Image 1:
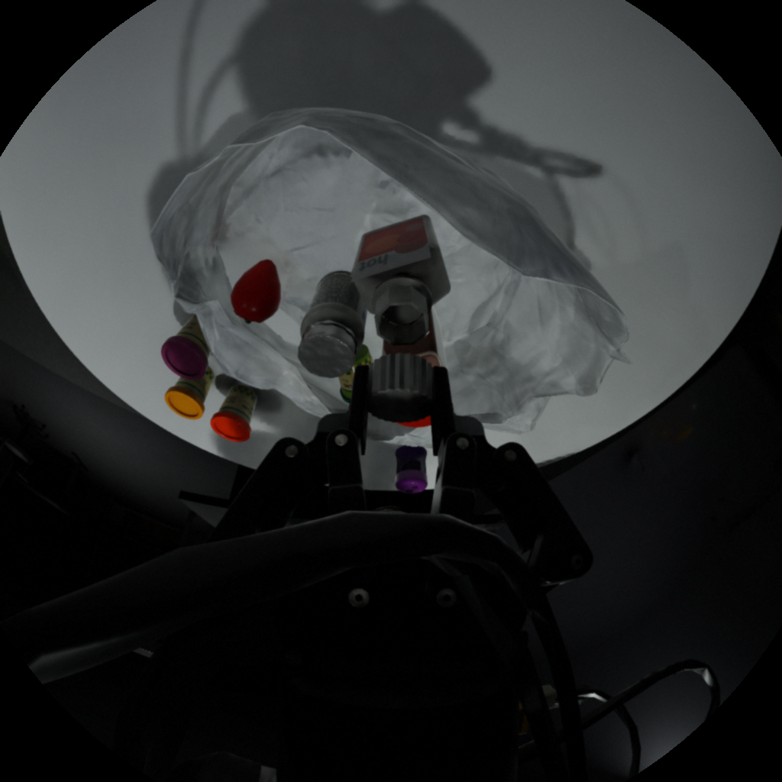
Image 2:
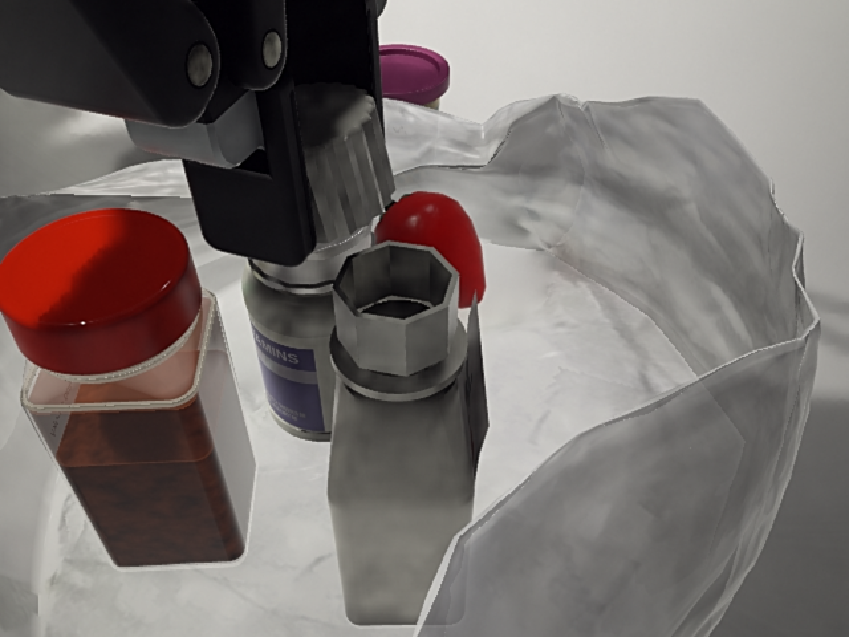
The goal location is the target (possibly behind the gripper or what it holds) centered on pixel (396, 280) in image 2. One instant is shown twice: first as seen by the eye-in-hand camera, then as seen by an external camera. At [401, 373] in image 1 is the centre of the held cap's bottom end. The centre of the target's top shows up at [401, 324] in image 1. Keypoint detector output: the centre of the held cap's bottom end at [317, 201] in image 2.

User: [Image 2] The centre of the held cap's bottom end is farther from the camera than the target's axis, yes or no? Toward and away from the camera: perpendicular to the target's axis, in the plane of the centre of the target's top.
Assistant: Yes

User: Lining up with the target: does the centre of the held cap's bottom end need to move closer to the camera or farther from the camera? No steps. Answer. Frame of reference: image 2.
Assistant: Closer

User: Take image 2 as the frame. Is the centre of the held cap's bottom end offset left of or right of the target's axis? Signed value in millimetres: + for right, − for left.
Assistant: -15.4

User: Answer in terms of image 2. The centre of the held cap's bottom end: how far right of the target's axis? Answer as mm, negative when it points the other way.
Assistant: -15.4

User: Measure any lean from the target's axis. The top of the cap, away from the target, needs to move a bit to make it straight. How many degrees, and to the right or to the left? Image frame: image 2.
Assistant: 10° to the right

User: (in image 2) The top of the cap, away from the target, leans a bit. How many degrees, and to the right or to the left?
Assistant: 10° to the left

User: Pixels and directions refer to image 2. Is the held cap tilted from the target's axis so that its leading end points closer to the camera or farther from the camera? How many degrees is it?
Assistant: Closer, 5°

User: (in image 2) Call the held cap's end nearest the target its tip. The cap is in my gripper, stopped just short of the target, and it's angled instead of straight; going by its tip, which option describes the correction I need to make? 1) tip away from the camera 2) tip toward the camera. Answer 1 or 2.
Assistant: 1
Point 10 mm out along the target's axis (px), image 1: [402, 337]
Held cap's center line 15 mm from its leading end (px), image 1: [400, 400]
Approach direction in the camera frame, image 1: [0.02, -0.74, 0.67]
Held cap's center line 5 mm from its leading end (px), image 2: [310, 180]
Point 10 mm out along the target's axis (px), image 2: [395, 243]
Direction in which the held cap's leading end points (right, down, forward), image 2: [0.18, 0.75, 0.63]
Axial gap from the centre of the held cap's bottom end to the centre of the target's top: 16.6 mm
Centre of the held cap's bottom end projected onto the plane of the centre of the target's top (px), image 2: [324, 263]
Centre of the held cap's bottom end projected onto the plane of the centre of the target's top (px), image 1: [401, 351]

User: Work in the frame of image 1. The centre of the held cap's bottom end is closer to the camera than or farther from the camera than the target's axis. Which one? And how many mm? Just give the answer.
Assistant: Farther, 17.0 mm

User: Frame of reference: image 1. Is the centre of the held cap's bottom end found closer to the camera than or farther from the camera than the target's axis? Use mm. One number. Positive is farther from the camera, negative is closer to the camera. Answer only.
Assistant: 17.0

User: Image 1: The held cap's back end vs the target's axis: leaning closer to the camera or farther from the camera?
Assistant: Farther

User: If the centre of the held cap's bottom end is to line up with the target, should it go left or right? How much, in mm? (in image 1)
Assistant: Right, 0.5 mm
